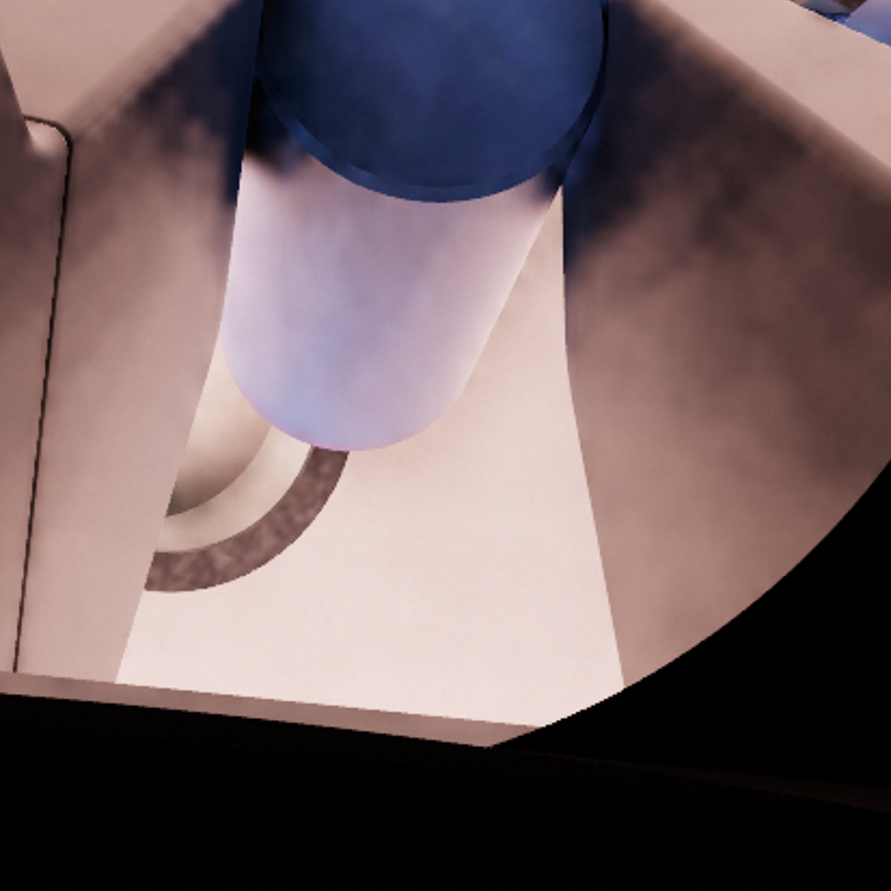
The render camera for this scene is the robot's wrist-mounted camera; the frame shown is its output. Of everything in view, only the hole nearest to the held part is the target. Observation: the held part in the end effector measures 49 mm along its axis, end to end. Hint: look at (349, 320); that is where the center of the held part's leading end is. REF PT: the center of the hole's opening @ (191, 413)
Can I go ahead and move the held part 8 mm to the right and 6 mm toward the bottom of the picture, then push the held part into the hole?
Not yet. That move goes the wrong way. Swing the held part's rear end 14° to the right and 26° toward the bottom of the picture, pivoting on its leading end. Move the held part 8 mm to the left and 6 mm toward the bottom of the picture. Then guide it straight in.
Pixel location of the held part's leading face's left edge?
(219, 339)
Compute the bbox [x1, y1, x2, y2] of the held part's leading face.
[218, 194, 480, 453]
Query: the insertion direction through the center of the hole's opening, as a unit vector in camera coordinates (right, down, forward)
[-0.38, 0.01, 0.92]
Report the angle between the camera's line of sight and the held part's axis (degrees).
16
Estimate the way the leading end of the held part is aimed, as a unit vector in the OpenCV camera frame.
[-0.11, 0.45, 0.89]
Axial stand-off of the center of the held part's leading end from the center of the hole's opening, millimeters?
7 mm
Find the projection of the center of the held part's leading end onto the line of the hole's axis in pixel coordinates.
(223, 438)
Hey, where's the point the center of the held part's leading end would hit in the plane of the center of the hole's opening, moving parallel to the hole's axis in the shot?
(314, 301)
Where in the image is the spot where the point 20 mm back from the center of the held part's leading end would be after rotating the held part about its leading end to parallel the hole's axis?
(479, 390)
